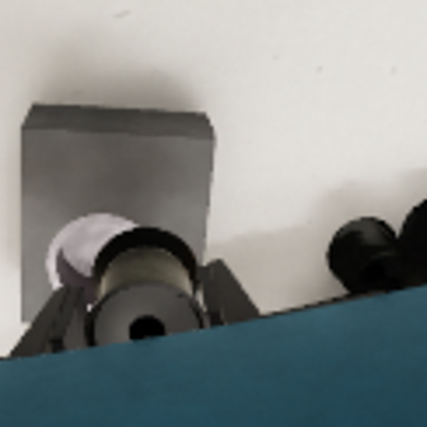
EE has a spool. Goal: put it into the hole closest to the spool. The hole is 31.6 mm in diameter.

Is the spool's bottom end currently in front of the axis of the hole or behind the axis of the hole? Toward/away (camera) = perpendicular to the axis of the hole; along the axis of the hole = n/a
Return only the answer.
In front
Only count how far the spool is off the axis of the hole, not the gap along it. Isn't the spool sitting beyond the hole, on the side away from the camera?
No
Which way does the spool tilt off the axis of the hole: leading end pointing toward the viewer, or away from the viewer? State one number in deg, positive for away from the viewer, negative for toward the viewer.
1
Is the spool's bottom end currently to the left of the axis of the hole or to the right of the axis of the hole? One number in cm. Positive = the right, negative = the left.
1.34
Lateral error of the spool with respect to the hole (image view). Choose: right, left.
Right
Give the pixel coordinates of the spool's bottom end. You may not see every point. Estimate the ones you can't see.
[145, 276]
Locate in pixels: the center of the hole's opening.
[102, 265]
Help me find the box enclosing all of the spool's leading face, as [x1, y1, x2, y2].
[91, 226, 199, 323]
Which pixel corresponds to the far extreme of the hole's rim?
[102, 306]
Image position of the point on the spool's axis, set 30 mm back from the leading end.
[146, 329]
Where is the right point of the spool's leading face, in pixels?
[199, 277]
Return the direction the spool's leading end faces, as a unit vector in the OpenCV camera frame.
[-0.05, -0.33, 0.94]
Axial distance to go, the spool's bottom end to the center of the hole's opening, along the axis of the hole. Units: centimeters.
Can't tell exactly from this far: probably 2.10 to 4.60 cm. A closer look would help.
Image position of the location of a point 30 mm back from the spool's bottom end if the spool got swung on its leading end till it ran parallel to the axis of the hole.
[148, 331]
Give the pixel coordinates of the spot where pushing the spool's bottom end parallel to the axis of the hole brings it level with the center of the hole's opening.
[143, 232]
